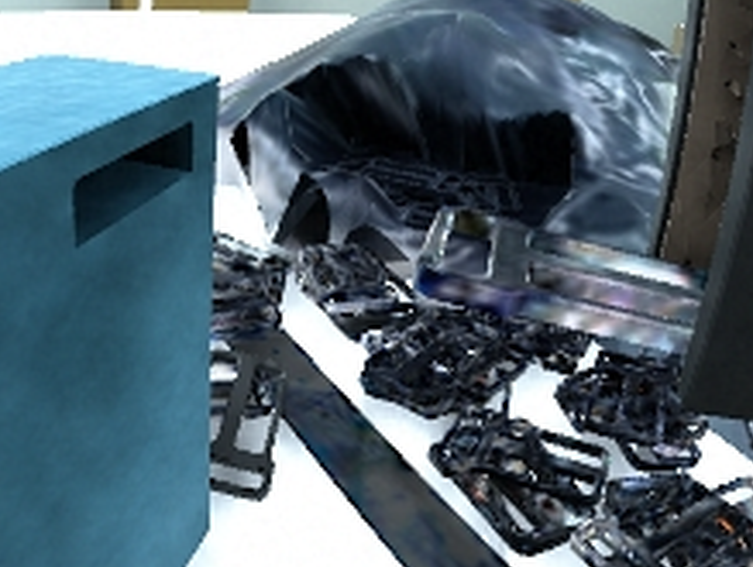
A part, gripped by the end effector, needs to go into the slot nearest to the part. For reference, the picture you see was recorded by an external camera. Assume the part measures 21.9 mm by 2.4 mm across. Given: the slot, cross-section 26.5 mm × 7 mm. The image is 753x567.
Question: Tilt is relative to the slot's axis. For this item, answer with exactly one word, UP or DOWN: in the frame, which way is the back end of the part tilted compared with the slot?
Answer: DOWN

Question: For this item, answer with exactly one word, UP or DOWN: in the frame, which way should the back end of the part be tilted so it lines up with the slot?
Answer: UP

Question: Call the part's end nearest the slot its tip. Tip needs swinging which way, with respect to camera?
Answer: Away from the camera.

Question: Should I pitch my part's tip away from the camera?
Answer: Yes.

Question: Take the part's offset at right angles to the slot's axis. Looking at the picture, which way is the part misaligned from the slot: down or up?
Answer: Down
